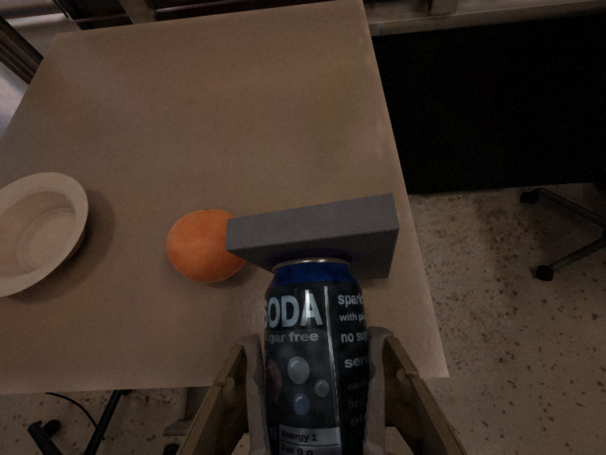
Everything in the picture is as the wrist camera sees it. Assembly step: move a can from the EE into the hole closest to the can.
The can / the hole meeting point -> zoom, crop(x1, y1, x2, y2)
crop(140, 125, 470, 455)
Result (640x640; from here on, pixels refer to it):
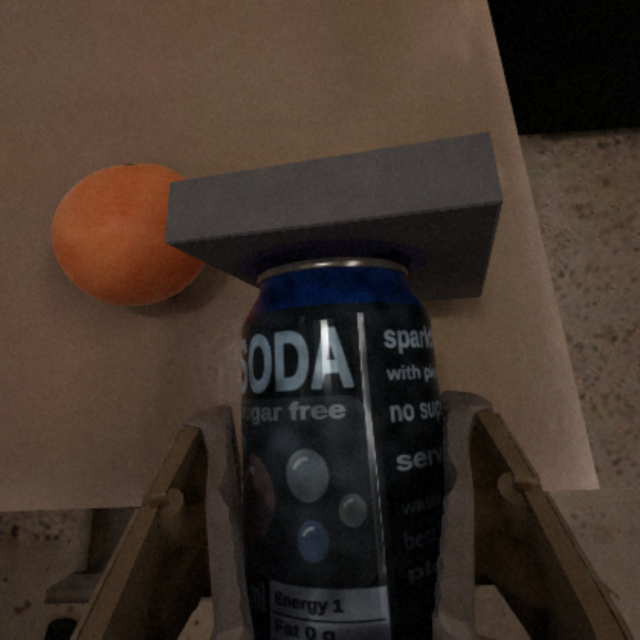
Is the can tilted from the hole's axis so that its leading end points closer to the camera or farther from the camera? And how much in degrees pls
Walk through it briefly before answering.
If it were straight, the can would be seen about 77° from end-on
It's seen about 78° from end-on
Its back end leans 78 - 77 = 1° farther from the camera, so its leading end points closer to the camera
Answer: Closer, 1 degree
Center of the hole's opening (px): (332, 266)
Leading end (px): (332, 275)
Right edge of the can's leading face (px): (406, 270)
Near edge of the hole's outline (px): (331, 244)
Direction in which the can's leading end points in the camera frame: [-0.05, -0.93, 0.36]
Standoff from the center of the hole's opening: 4.4 mm
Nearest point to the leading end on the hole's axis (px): (333, 278)
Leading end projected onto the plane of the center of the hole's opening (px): (331, 263)
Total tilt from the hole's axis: 1 degree
